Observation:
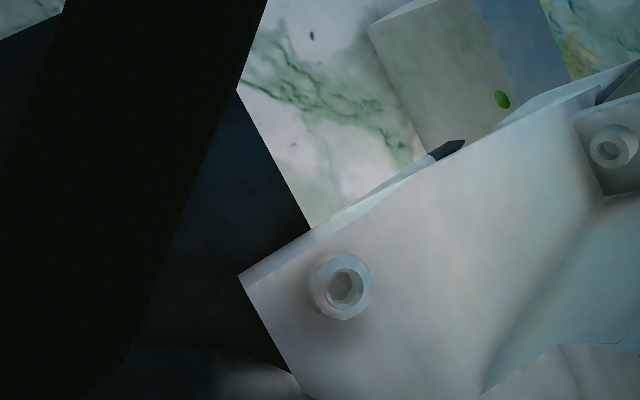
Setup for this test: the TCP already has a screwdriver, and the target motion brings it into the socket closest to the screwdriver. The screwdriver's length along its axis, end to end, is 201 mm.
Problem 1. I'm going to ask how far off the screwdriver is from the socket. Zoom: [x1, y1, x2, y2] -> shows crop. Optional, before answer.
[380, 50, 560, 230]
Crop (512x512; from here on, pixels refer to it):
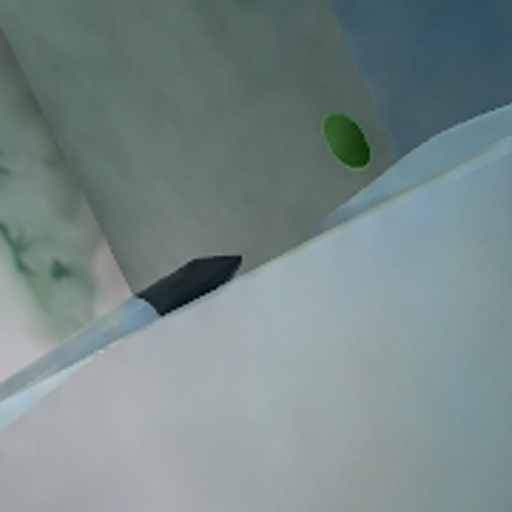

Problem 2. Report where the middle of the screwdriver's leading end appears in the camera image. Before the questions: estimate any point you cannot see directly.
(239, 258)

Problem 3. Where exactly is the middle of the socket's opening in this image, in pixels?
(346, 141)

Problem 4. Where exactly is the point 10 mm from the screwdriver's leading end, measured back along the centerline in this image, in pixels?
(176, 300)

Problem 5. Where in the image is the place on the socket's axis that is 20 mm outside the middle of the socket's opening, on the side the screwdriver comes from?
(212, 231)

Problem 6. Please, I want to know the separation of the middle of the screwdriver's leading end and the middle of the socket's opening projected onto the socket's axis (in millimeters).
20 mm

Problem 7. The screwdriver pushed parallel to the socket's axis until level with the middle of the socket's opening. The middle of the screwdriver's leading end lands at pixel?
(370, 169)

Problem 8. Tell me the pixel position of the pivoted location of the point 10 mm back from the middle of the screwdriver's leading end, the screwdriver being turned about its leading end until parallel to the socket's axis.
(169, 306)

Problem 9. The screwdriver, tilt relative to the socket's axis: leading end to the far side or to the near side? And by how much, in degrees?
Far side, 10°

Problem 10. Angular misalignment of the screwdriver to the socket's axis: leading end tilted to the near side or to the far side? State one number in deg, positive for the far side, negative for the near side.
+10

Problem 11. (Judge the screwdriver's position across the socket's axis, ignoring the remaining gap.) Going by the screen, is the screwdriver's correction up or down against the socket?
The correction is up on the screen.

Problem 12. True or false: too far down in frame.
True

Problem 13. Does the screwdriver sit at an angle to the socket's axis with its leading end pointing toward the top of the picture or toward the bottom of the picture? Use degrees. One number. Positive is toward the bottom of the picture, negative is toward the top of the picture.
+1

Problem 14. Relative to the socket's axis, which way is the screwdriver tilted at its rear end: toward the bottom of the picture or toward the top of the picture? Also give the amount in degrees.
Up, 1°
